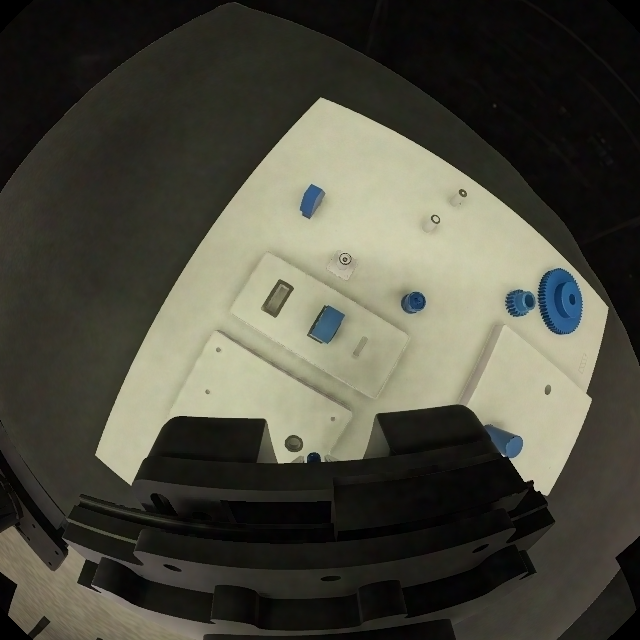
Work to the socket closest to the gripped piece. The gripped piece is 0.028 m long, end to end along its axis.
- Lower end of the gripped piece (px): (313, 457)
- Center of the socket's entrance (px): (293, 443)
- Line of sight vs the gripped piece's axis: 26°
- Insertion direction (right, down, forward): [-0.05, 0.09, 0.99]
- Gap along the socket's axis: 23.9 mm
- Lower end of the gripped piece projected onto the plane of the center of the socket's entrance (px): (312, 445)
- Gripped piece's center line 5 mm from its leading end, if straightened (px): (314, 460)
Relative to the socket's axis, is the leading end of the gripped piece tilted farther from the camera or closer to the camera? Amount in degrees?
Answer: Unclear from this view: somewhere between 18° closer and 12° farther. A closer look or another angle would help.
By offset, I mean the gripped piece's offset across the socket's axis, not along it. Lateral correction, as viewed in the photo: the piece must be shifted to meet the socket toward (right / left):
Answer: Left
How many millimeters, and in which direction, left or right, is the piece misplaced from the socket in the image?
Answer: 12.8 mm, right
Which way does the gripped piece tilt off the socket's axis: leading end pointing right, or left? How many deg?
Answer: 0°
